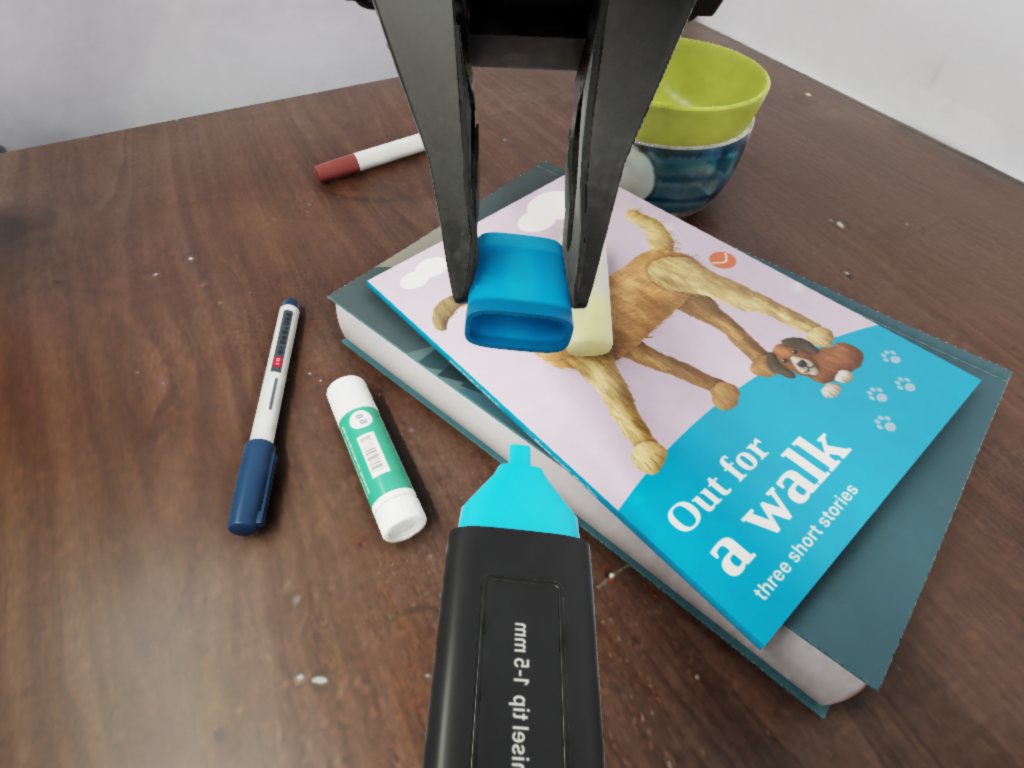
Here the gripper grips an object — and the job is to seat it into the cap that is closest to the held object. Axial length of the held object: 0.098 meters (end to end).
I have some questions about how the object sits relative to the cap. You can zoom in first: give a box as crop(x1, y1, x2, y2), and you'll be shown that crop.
crop(280, 160, 660, 540)
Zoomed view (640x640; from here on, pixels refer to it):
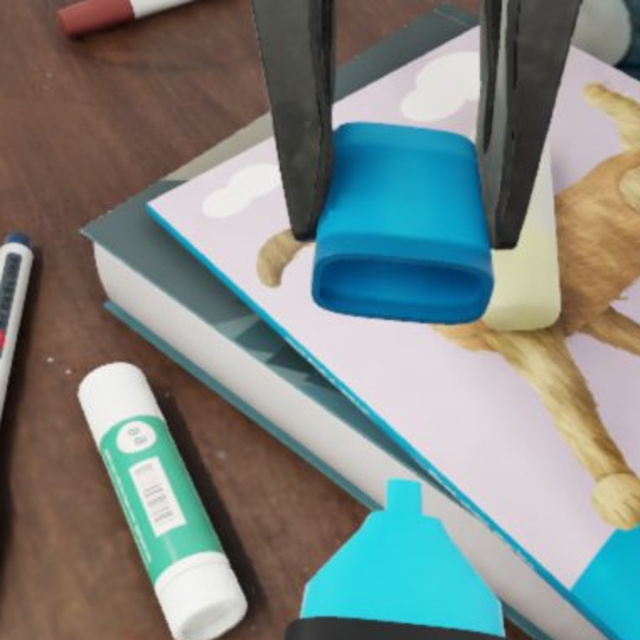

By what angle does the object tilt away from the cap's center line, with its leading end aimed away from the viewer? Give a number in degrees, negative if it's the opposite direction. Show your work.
If it were straight, the object would be seen about 58° from end-on
It's seen about 51° from end-on
Its back end leans 58 - 51 = 7° toward the viewer, so its leading end points away from the viewer
Answer: 7

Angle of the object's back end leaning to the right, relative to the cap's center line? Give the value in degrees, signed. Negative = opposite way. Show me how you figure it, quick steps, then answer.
Leading end at [404, 480]
20 mm back along its center line: [401, 612]
If it were straight, that would be at [404, 621]
The difference has a component of 3.2 px to the left
At about 8.4 px/mm, that's 3.2 / 8.4 = 0.4 mm
Its back end leans asin(0.4 / 20) = 1° that way, so its leading end points to the right
Answer: -1

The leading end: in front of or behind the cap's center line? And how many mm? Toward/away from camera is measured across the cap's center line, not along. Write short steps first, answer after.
Leading end at [404, 480], cap at [402, 290]
Gap along the axis ≈ 29.4 mm
Pushed straight in, it lands at [403, 316]
Its miss has a component of 26.3 px away from the viewer
Scale that way ≈ 4.56 px/mm
Offset = 26.3 / 4.56 = 5.8 mm
Answer: 5.8 mm behind
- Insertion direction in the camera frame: [0.01, -0.78, 0.62]
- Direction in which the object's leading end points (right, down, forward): [0.03, -0.70, 0.71]
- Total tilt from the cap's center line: 7 degrees
